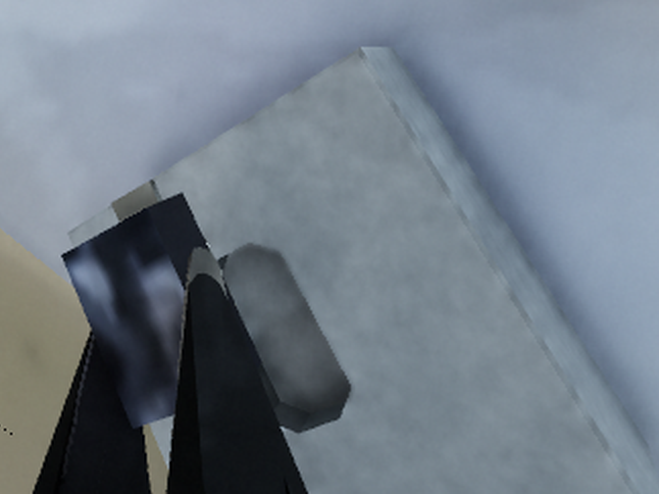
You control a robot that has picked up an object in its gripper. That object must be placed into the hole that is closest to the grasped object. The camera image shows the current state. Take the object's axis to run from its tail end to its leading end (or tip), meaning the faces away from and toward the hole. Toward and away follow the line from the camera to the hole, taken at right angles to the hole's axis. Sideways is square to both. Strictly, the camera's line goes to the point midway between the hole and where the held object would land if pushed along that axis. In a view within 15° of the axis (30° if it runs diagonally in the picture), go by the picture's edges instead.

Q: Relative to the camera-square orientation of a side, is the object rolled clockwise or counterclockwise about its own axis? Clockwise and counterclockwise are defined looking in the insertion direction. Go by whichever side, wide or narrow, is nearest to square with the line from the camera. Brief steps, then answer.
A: Across its leading end, its midline runs from (172, 253) to (203, 320)
Square to the camera, that would run from (169, 255) to (206, 318)
So it's rolled about 7° clockwise
Final answer: clockwise
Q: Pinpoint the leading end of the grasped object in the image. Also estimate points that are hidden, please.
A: (187, 286)
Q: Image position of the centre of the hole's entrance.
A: (273, 335)
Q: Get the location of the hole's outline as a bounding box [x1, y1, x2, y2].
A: [207, 245, 347, 431]
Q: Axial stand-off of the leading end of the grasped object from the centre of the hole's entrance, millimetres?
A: 30.8 mm
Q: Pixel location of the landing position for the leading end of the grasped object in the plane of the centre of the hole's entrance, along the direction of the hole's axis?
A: (266, 235)
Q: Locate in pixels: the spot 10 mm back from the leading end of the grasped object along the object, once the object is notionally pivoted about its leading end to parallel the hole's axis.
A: (152, 310)
